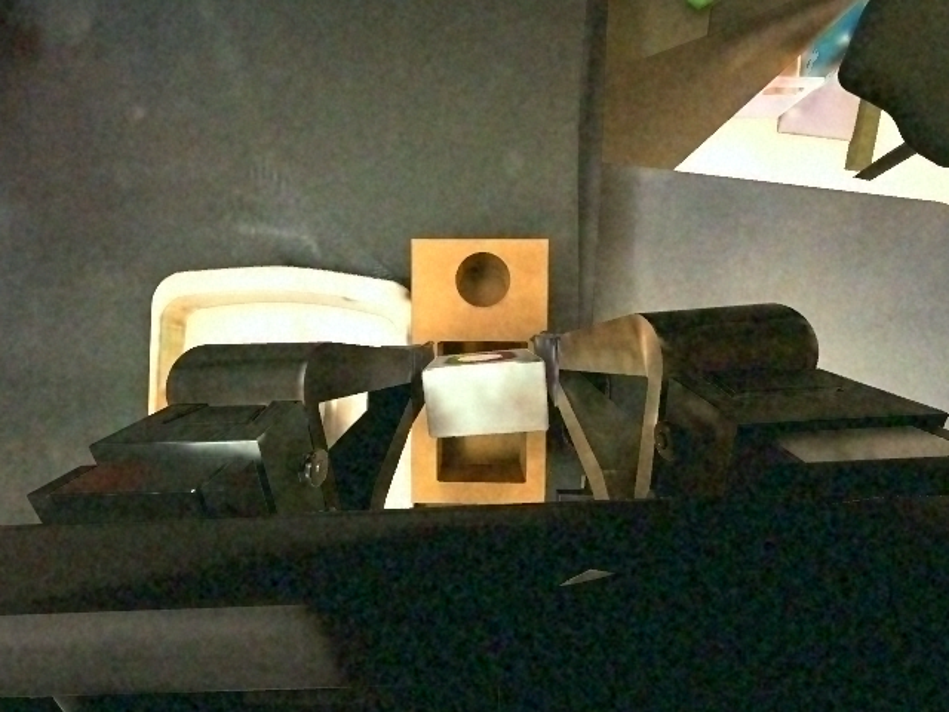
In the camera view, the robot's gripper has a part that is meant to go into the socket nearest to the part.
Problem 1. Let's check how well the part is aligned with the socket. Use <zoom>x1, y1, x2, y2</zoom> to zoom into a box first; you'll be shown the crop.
<zoom>390, 280, 560, 450</zoom>
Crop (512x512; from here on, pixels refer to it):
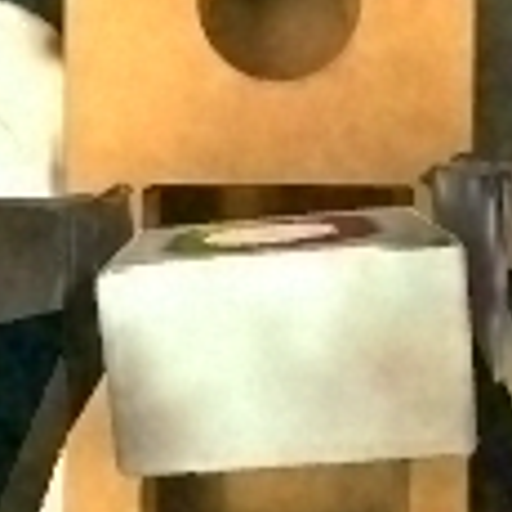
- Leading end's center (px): [280, 293]
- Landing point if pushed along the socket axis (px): [279, 286]
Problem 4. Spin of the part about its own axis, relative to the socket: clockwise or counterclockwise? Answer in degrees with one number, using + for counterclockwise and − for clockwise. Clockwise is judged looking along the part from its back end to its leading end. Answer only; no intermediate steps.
5
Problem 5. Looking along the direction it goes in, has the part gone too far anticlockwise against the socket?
Yes
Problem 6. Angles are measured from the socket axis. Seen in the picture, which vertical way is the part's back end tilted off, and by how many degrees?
Down, 6°
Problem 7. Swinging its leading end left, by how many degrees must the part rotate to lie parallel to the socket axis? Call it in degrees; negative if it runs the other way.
1
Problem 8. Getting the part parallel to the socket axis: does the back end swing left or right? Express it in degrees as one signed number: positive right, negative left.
1
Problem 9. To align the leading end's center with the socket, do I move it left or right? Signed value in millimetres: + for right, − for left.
-0.4
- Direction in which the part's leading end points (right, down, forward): [0.02, -0.13, 0.99]
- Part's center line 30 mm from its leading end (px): [282, 348]
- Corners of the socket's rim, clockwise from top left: [141, 183], [414, 184], [412, 350], [140, 348]
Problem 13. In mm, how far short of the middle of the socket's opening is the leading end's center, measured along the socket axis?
Hard to tell when looking along the axis: probably 2 to 16 mm. A look from the side would help.
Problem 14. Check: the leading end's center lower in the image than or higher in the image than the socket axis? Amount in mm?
Lower, 3.0 mm
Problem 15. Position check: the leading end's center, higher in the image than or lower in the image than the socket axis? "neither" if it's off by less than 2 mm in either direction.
Lower
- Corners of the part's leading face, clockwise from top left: [137, 228], [412, 204], [422, 356], [153, 379]
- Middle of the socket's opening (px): [277, 266]
